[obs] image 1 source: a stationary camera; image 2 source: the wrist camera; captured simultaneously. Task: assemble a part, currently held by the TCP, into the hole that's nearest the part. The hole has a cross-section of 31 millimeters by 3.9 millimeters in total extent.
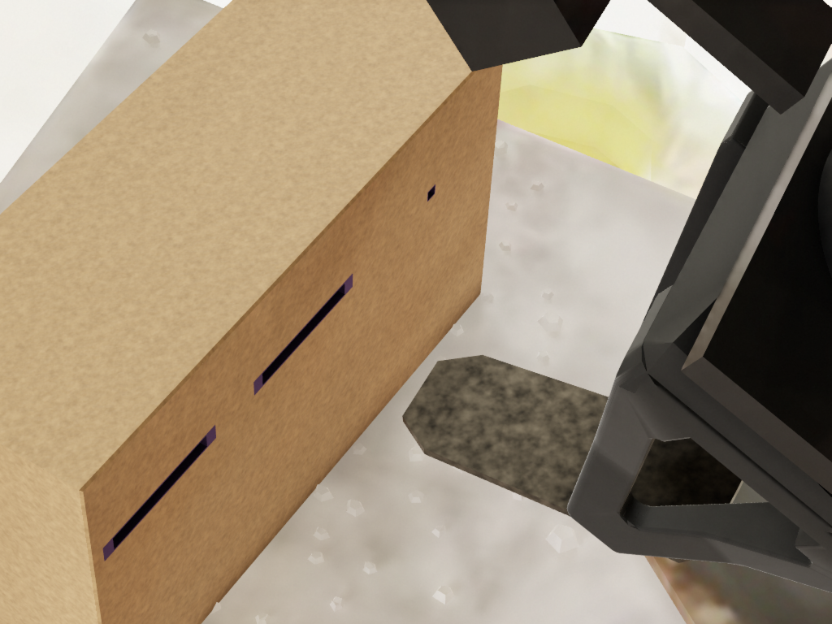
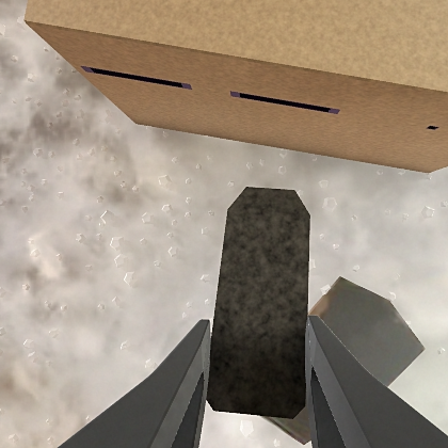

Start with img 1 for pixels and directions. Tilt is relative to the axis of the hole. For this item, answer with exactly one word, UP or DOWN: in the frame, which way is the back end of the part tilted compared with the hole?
UP
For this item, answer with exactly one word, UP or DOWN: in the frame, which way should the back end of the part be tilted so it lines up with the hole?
DOWN
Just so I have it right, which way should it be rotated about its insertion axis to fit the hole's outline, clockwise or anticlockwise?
Clockwise
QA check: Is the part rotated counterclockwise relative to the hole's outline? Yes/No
Yes
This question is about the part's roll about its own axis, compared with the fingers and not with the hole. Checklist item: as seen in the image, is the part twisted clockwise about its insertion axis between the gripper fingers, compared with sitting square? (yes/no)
No
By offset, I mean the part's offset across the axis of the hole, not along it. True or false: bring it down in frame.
True
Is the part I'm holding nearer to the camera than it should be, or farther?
It's nearer than it should be.
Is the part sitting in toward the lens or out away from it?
in
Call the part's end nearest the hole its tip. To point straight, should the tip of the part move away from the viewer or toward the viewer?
toward
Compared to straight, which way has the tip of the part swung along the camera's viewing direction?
Away from the camera
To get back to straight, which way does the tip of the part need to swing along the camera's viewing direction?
Toward the camera
